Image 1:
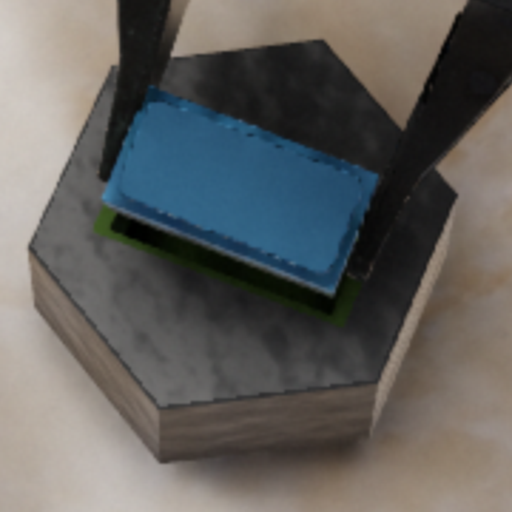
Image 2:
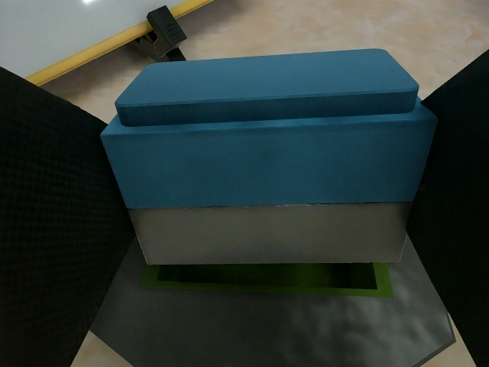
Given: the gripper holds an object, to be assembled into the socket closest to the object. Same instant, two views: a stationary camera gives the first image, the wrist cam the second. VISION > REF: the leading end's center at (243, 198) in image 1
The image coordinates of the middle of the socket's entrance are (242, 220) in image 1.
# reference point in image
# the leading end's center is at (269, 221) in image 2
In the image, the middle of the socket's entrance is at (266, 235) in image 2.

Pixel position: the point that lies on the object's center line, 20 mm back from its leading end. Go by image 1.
(241, 192)

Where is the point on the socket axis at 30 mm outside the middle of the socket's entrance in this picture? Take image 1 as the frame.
(244, 177)

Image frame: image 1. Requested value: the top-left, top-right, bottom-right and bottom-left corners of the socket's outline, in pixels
(155, 127), (376, 210), (331, 315), (108, 229)

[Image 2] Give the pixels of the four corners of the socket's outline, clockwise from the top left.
(174, 190), (360, 195), (377, 289), (156, 280)

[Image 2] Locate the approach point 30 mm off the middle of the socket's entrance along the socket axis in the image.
(270, 178)

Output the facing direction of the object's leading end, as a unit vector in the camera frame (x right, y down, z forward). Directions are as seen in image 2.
[0.08, 0.80, 0.59]

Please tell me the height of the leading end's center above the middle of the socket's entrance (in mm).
12 mm

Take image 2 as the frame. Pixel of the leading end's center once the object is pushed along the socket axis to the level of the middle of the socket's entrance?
(267, 239)

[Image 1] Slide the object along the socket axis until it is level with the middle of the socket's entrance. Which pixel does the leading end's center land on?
(242, 215)

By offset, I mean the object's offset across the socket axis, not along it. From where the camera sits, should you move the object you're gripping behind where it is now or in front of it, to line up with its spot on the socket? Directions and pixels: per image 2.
Behind

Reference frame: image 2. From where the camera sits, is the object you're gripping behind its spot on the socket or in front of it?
In front

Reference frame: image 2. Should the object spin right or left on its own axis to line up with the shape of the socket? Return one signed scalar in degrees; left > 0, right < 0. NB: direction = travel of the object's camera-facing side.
0

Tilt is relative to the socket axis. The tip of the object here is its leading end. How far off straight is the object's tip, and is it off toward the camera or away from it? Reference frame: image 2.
17°, toward the camera

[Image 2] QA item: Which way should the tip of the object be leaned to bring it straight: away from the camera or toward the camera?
The tip should be leaned 17° away from the camera.

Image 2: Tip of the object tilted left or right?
Right

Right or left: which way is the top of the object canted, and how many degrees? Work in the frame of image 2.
Left, 6 degrees

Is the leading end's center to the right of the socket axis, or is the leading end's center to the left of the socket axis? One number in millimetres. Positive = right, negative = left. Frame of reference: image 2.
1

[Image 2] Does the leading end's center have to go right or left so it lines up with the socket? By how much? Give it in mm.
Left, 1 mm

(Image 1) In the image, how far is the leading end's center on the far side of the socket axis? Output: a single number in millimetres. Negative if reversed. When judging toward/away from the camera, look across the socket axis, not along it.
2
